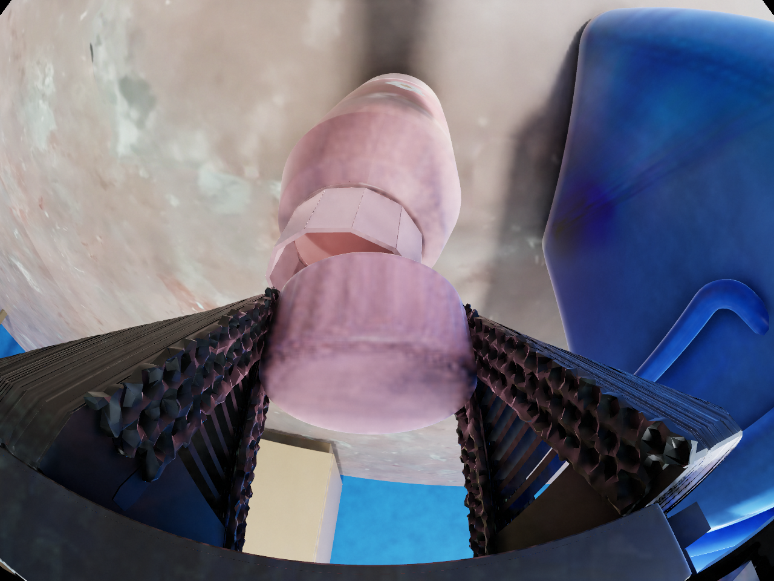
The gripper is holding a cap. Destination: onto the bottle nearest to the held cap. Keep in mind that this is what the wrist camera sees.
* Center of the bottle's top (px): (340, 293)
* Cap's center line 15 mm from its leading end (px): (368, 364)
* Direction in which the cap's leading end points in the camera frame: [-0.01, -0.72, 0.70]
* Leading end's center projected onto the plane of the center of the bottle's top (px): (372, 303)
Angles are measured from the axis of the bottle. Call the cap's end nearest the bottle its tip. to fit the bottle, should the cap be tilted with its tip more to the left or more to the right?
right
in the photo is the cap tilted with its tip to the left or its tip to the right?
left
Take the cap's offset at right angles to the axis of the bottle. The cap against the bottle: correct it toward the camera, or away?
toward the camera
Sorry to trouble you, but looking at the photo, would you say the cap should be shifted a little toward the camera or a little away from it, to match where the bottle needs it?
toward
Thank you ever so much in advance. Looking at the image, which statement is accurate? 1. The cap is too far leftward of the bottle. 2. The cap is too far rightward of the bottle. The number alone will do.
2
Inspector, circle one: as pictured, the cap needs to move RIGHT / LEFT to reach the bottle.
Left
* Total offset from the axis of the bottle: 1.0 cm
